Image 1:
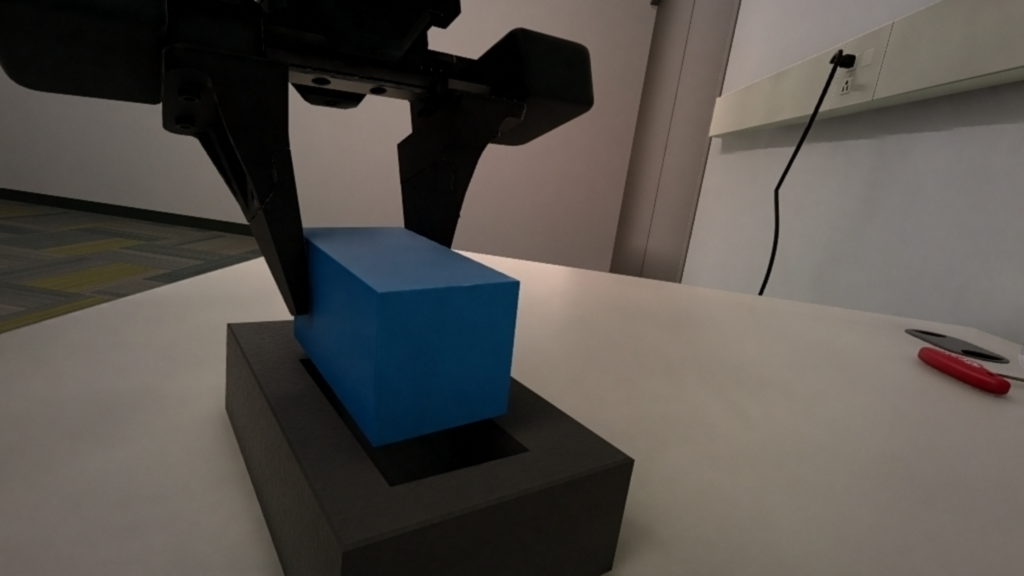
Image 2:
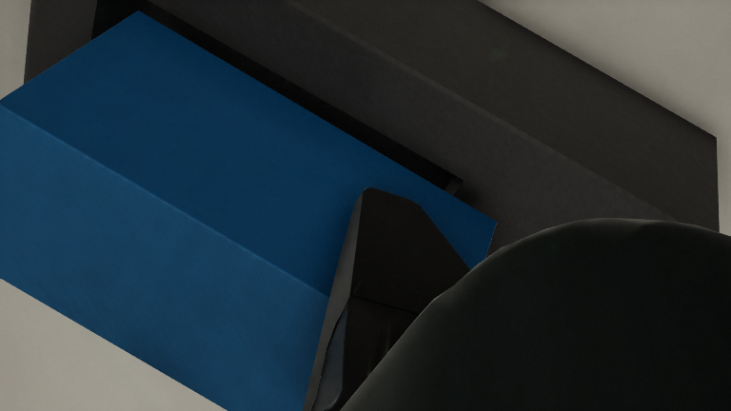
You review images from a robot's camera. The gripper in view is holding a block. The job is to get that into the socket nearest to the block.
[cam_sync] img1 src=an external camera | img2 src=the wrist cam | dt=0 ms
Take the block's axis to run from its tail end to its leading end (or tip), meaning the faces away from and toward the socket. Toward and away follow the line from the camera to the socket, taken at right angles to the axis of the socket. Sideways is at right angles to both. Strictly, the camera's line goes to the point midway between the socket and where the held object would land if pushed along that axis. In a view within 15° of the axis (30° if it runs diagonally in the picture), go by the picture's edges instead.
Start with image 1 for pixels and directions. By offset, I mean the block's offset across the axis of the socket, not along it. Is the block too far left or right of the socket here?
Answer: left
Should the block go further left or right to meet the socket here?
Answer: right
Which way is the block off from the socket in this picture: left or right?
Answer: left
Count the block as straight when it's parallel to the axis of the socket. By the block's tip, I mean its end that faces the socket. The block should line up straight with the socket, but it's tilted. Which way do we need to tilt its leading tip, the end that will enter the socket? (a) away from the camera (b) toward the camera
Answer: b
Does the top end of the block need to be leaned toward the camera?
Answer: No
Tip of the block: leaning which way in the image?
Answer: Right
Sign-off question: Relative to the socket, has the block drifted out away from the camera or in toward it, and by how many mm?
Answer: Out away from the camera, 8.5 mm
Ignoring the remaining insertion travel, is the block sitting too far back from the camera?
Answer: Yes.
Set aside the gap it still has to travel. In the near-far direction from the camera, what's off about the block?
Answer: It's too far from the camera.
